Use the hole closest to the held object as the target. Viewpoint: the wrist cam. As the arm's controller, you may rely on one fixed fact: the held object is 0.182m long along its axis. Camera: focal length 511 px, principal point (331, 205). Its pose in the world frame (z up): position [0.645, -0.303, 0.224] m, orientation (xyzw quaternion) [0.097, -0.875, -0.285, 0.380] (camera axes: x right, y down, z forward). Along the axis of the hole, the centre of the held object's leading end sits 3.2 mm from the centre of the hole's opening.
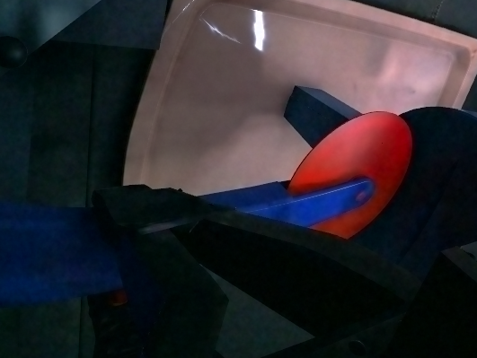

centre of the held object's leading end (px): (403, 176)
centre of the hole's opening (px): (424, 216)
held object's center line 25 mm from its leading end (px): (359, 183)
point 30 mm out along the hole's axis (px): (377, 222)
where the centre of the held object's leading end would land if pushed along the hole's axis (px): (408, 176)
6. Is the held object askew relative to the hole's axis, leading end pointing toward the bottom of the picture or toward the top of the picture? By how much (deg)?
up, 5°
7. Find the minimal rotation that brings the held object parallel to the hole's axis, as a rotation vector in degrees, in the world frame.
[0, -1, -7]
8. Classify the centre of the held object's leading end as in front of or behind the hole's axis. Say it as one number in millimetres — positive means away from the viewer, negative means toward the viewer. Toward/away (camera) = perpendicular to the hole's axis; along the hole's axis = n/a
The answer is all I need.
6.6
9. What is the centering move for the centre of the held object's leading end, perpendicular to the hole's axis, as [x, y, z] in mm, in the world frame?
[0.0, 9.3, 15.3]
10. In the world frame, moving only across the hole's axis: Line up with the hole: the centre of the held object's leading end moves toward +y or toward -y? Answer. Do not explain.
+y
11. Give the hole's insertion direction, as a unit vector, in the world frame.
[-1.00, 0.00, 0.00]
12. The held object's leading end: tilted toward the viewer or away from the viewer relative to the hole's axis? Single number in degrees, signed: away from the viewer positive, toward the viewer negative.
-5
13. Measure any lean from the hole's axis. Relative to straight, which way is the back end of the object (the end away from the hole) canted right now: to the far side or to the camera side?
Far side
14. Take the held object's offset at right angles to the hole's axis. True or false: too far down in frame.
False
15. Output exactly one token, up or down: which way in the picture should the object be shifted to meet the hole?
down
